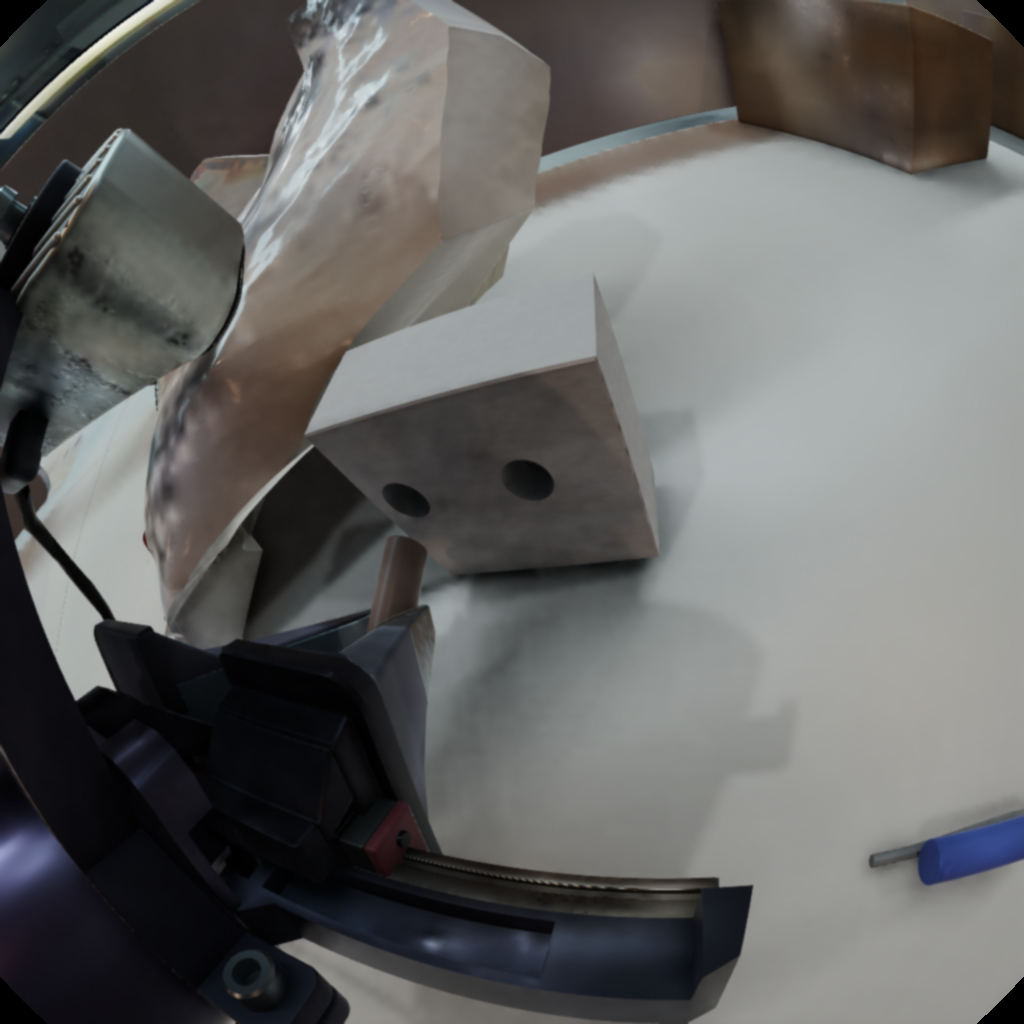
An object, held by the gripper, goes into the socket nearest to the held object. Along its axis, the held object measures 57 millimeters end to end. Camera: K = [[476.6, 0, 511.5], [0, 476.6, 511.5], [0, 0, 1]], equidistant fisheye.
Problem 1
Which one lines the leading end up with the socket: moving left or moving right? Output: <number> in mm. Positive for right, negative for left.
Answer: -3.8

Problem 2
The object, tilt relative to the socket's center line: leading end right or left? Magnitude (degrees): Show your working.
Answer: Leading end at [407, 545]
20 mm back along its center line: [395, 606]
If it were straight, that would be at [393, 604]
The difference has a component of 2.5 px right
At about 3.35 px/mm, that's 2.5 / 3.35 = 0.7 mm
Its rear end leans asin(0.7 / 20) = 2° that way, so its leading end points left
So: 2° left

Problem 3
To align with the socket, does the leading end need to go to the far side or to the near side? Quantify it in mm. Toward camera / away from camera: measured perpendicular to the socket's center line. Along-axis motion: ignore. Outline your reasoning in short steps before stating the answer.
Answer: Leading end at [407, 545], socket at [406, 500]
Gap along the axis ≈ 9.7 mm
Pushed straight in, it lands at [413, 519]
Its miss has a component of 16.2 px to the far side
Scale that way ≈ 1.6 px/mm
Offset = 16.2 / 1.6 = 10.1 mm
So: 10.1 mm to the near side

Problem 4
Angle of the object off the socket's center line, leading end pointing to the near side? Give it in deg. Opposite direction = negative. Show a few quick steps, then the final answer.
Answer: Leading end at [407, 545]
20 mm back along its center line: [395, 606]
If it were straight, that would be at [393, 604]
The difference has a component of 1.4 px to the far side
At about 1.07 px/mm, that's 1.4 / 1.07 = 1.3 mm
Its rear end leans asin(1.3 / 20) = 4° that way, so its leading end points to the near side
So: +4
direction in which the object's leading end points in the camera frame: [0.09, -0.88, 0.47]
